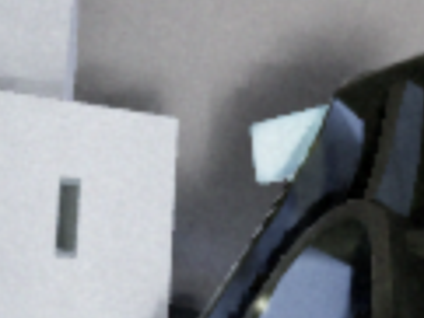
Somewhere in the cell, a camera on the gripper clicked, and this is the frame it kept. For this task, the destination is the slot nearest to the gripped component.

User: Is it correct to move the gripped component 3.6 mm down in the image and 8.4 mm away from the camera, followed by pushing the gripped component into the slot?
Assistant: Not yet. That move goes the wrong way. Tilt the gripped component's tail end 5.4 degrees down in the image and 4.1 degrees away from the camera, pivoting on its leading end. Roll it 4.5 degrees clockwise, as seen from its tail end. Shift the gripped component 3.6 mm down in the image and 8.4 mm toward the camera. Then push it straight in.
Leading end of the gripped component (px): (258, 154)
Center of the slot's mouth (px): (67, 217)
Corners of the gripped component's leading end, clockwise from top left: (250, 124), (261, 125), (266, 183), (254, 183)
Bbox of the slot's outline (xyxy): [56, 183, 79, 251]
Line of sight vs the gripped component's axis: 40.5 degrees
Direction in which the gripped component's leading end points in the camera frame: [-0.72, 0.23, 0.66]
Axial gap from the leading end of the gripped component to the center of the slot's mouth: 14.0 mm
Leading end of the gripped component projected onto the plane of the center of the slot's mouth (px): (144, 166)
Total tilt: 6.7 degrees
